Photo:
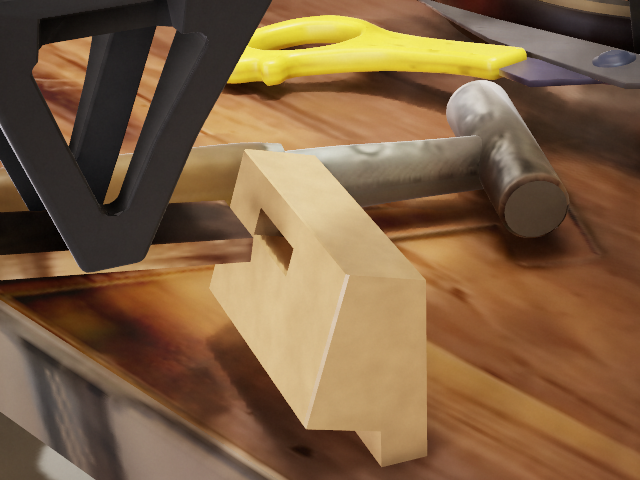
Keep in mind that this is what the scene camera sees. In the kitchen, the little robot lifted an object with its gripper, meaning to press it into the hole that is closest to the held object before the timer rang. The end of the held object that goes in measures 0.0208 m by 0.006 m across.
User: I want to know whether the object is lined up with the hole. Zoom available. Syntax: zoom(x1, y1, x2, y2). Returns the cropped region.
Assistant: zoom(0, 10, 390, 400)
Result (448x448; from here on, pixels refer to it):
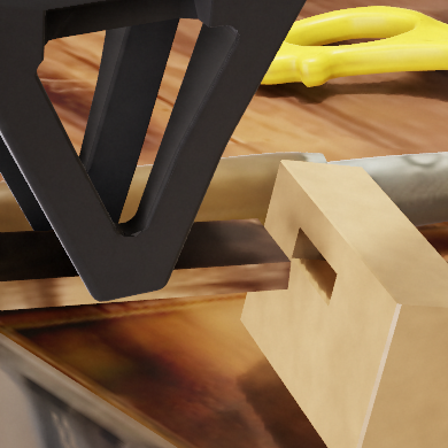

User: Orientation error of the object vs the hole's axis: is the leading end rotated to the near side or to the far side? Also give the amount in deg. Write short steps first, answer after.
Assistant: If it were straight, the object would be seen about 67° from end-on
It's seen about 69° from end-on
Its rear end leans 69 - 67 = 2° to the far side, so its leading end points to the near side
So: near side, 2 degrees

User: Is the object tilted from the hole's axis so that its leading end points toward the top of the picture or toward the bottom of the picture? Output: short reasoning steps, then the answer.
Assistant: Leading end at (273,253)
50 mm back along its center line: (30,268)
If it were straight, that would be at (33,235)
The difference has a component of 33.4 px toward the bottom of the picture
At about 5.23 px/mm, that's 33.4 / 5.23 = 6.4 mm
Its rear end leans asin(6.4 / 50) = 7° that way, so its leading end points toward the top of the picture
So: up

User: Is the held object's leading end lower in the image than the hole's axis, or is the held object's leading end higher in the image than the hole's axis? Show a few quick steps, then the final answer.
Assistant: Leading end at (273,253), hole at (313,265)
Gap along the axis ≈ 8.6 mm
Pushed straight in, it lands at (312,256)
Its miss has a component of 9.6 px toward the top of the picture
Scale that way ≈ 4.95 px/mm
Offset = 9.6 / 4.95 = 1.9 mm
So: higher
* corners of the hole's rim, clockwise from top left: (299,226), (337,274), (328,306), (291,258)
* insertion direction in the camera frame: [0.90, 0.07, 0.43]
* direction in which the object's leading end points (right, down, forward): [0.92, -0.06, 0.40]
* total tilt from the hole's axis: 8 degrees
